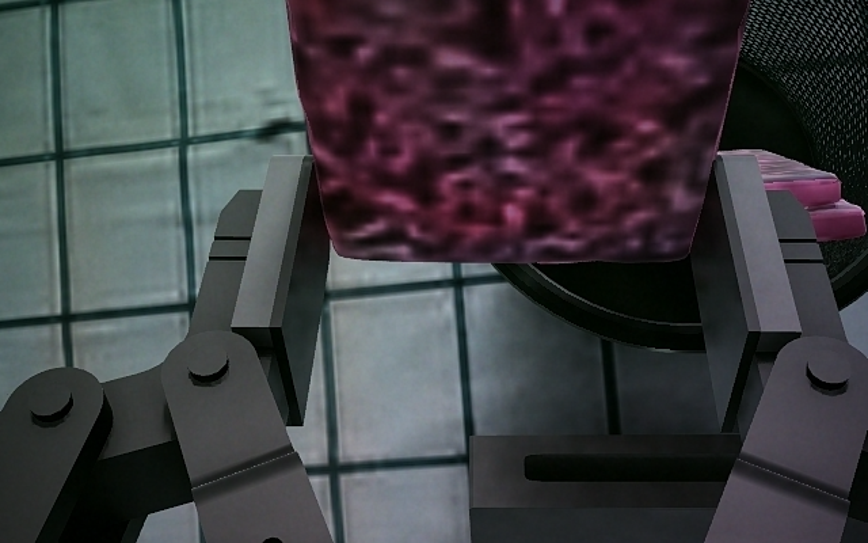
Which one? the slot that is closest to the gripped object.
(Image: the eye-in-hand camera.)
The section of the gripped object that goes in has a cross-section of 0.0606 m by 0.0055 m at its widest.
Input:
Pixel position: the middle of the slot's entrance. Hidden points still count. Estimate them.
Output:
[668, 467]
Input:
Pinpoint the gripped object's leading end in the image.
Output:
[511, 255]
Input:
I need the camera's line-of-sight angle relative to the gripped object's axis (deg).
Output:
40 degrees
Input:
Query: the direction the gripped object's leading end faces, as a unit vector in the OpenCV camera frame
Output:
[0.05, 0.63, 0.78]
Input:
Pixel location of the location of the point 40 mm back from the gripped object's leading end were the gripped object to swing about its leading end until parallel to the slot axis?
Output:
[511, 69]
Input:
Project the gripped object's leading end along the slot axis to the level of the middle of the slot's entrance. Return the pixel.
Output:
[510, 452]
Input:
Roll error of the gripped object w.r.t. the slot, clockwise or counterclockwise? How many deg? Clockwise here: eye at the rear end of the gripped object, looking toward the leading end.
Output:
Clockwise, 1 degree
